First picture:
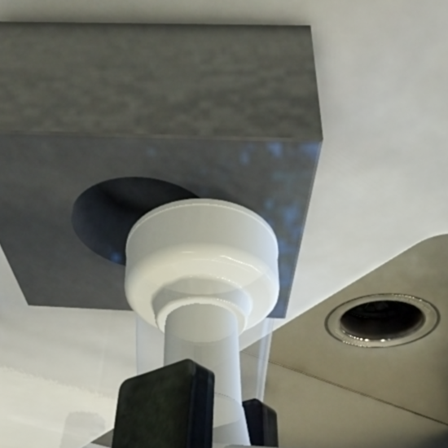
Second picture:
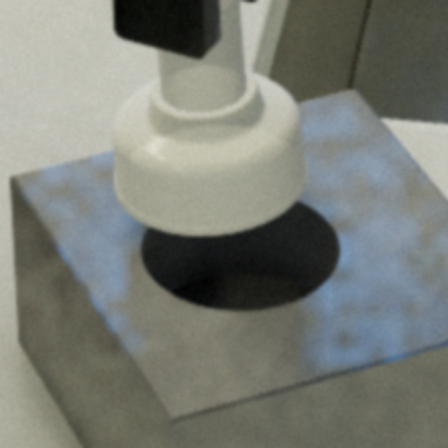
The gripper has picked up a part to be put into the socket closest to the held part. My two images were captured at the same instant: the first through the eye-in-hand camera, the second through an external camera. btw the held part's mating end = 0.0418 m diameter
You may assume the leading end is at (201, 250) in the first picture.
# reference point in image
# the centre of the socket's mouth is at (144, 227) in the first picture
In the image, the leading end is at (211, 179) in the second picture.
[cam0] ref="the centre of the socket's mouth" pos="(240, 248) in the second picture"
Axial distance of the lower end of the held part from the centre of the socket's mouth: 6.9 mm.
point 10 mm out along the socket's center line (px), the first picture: (140, 256)
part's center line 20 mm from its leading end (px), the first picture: (200, 311)
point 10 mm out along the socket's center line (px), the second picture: (240, 211)
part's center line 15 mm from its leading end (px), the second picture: (206, 122)
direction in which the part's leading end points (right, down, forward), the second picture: [0.07, 0.79, 0.61]
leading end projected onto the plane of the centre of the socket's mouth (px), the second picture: (211, 205)
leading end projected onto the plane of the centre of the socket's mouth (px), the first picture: (202, 231)
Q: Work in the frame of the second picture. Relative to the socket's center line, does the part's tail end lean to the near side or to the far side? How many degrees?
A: 1 degree to the far side
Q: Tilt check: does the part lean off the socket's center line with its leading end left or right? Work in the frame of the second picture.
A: right
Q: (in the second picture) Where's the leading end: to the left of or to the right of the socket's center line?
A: left
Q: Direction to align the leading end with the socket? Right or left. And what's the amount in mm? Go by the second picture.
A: 6.3 mm right
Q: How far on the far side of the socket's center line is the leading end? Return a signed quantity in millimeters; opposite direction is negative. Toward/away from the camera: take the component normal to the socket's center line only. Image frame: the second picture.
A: 15.6
